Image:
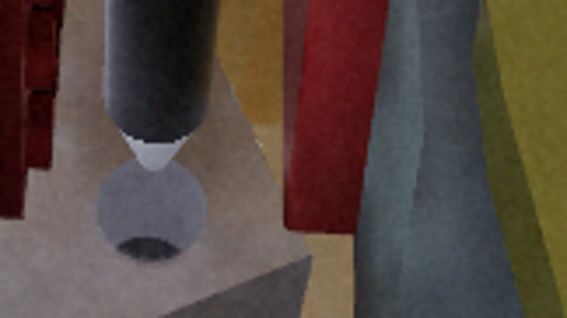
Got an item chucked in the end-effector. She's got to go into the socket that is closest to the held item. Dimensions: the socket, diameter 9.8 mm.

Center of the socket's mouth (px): (151, 208)
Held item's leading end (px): (153, 164)
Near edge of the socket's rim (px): (147, 261)
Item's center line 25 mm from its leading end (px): (161, 32)
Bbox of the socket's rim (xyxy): [96, 156, 206, 261]
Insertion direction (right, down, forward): [-0.04, 0.53, 0.84]
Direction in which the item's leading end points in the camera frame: [-0.04, 0.58, 0.81]
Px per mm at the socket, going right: 11.2
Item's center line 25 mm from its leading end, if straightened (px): (161, 48)
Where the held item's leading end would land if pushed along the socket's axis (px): (153, 168)
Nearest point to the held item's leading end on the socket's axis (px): (151, 203)
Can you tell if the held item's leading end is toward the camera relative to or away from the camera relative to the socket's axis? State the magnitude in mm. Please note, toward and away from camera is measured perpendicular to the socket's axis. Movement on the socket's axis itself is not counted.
Away, 4 mm
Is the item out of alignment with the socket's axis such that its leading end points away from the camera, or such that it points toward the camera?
Toward
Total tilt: 3°
